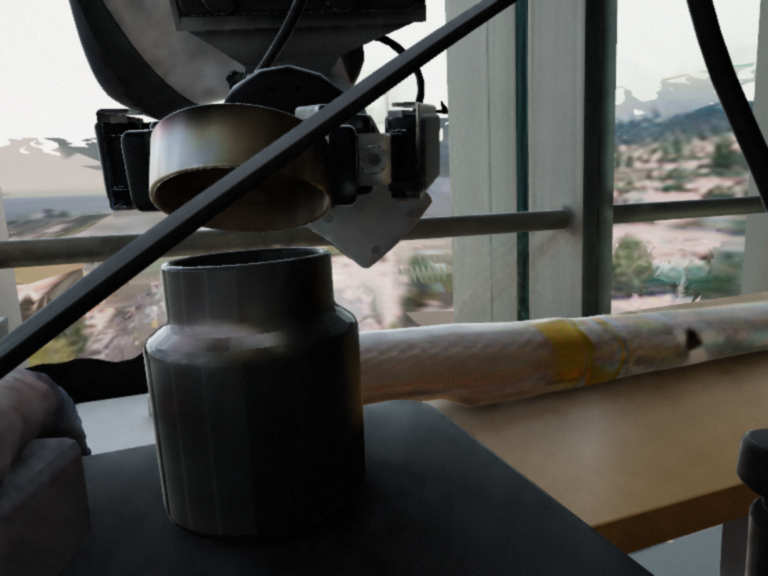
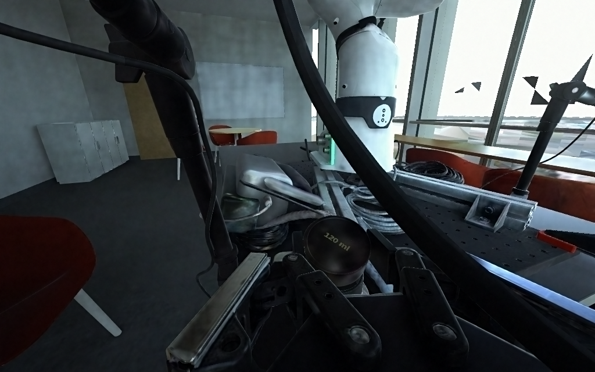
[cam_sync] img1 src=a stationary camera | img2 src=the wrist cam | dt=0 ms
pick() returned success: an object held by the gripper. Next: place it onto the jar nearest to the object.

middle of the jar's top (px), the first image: (249, 255)
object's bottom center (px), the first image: (245, 204)
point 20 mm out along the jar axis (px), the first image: (242, 182)
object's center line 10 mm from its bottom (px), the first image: (245, 171)
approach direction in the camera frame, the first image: [0.05, 0.99, 0.17]
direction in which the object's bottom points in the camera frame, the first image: [0.07, 0.97, -0.22]
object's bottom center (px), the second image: (334, 254)
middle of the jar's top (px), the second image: (333, 269)
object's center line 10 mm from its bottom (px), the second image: (335, 246)
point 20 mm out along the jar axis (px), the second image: (334, 247)
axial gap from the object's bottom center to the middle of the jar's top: 13.9 mm
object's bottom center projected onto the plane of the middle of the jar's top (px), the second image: (333, 269)
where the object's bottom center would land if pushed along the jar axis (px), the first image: (250, 254)
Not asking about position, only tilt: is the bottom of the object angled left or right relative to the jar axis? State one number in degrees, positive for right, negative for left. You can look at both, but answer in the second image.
-5
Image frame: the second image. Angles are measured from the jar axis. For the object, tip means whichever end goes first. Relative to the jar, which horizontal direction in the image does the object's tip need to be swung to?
Right
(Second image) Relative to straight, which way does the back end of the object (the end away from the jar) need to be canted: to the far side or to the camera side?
Far side
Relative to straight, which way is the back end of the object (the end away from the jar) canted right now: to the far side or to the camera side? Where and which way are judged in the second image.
Camera side
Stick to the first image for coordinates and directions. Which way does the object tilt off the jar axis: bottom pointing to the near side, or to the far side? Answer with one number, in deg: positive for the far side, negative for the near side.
-22
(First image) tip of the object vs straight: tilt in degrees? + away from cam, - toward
-22°
